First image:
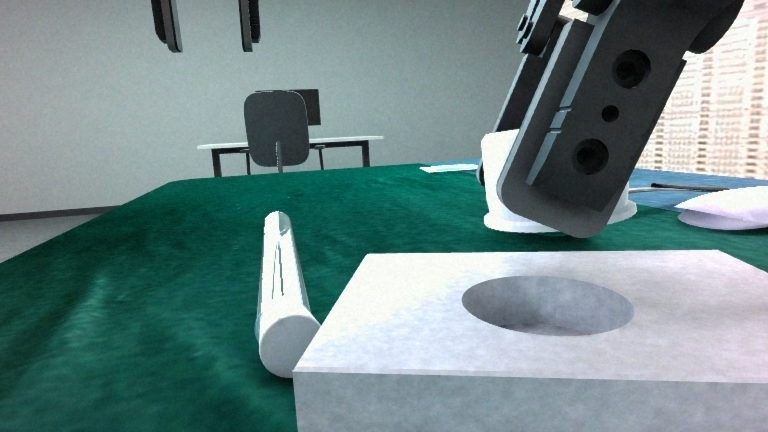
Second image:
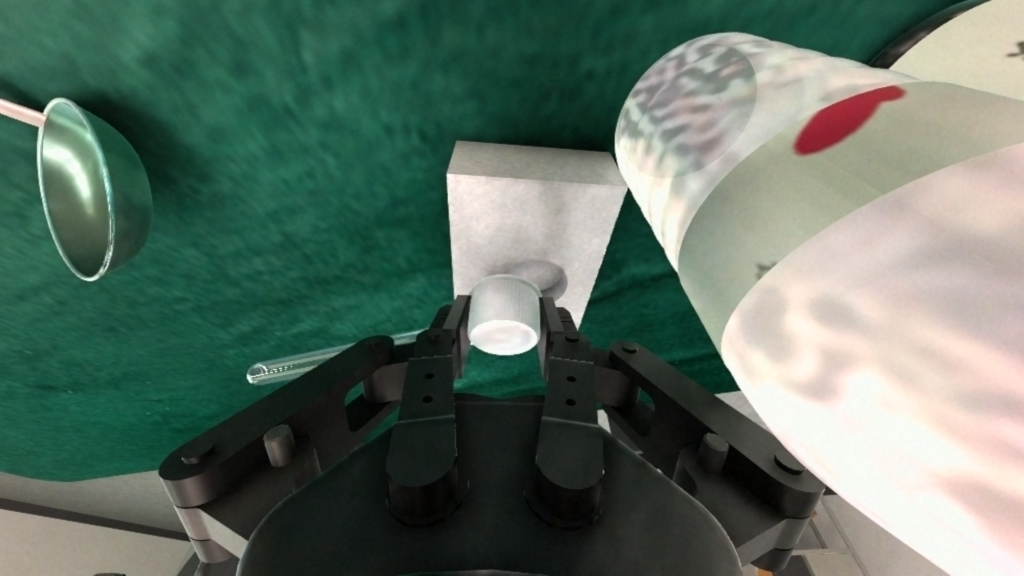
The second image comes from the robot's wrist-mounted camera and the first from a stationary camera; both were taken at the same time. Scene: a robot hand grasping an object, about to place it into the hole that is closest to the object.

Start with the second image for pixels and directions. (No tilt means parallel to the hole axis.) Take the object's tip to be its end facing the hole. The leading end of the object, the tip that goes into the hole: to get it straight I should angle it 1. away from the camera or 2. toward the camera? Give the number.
1

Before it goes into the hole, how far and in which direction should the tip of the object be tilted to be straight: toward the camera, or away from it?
5.9° away from the camera

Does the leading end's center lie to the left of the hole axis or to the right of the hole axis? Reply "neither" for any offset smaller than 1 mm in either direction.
Left

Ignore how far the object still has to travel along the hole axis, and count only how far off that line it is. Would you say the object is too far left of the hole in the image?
Yes

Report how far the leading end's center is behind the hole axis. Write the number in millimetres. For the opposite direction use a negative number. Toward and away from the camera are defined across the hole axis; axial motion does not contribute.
-7.4

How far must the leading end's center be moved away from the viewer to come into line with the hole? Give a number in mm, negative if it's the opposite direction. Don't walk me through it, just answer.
7.4

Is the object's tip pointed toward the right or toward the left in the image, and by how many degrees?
Toward the right, 1.6°

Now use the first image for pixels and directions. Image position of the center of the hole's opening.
(543, 300)

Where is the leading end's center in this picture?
(556, 215)

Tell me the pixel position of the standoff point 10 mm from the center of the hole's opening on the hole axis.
(543, 257)

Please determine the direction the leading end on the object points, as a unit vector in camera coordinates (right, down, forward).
[0.15, 0.98, 0.15]

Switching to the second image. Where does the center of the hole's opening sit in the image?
(533, 285)

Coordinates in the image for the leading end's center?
(505, 298)

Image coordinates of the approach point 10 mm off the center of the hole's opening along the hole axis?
(534, 298)

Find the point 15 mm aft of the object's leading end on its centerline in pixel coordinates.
(504, 325)

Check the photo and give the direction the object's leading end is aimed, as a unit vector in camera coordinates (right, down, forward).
[0.02, -0.77, 0.64]

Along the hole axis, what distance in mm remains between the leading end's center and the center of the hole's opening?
16.2 mm

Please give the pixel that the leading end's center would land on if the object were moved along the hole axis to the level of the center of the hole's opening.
(505, 275)

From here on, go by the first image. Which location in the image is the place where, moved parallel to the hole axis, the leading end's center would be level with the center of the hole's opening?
(555, 279)

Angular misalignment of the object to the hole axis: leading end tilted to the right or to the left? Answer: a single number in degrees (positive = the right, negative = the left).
6.1

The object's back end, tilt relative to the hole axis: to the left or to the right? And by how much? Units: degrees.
Left, 6.1°
